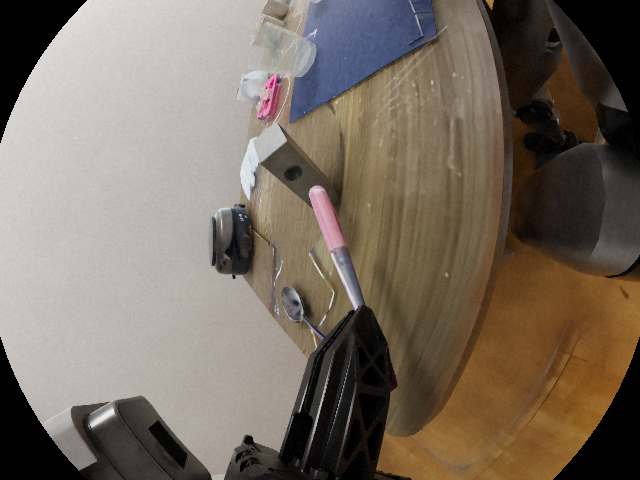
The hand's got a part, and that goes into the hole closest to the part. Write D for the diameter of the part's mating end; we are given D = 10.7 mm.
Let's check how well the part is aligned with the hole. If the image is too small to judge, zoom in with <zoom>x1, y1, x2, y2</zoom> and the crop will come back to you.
<zoom>220, 100, 360, 240</zoom>
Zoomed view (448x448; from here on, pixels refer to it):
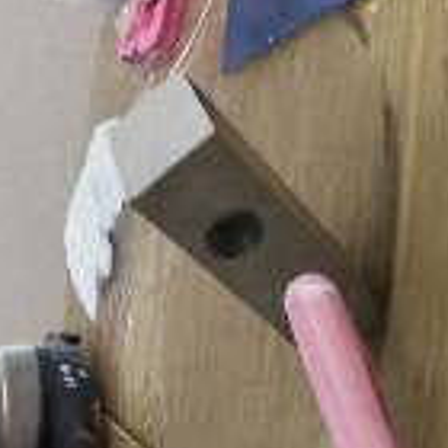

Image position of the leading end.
(304, 282)

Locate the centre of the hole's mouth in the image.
(234, 234)

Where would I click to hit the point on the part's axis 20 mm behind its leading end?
(336, 365)

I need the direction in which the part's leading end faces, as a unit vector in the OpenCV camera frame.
[-0.29, -0.85, 0.43]

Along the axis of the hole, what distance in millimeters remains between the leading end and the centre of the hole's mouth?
33 mm

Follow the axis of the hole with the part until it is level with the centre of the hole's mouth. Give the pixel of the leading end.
(254, 192)

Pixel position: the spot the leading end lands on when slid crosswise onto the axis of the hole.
(279, 328)

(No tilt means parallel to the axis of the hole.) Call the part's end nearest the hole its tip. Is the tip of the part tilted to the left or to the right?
The tip is tilted to the right.

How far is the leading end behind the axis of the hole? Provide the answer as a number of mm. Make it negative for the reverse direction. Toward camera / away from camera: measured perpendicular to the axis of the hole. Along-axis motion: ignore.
-8

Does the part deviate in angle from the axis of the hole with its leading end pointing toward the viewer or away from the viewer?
Toward

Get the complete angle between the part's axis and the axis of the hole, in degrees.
9.5
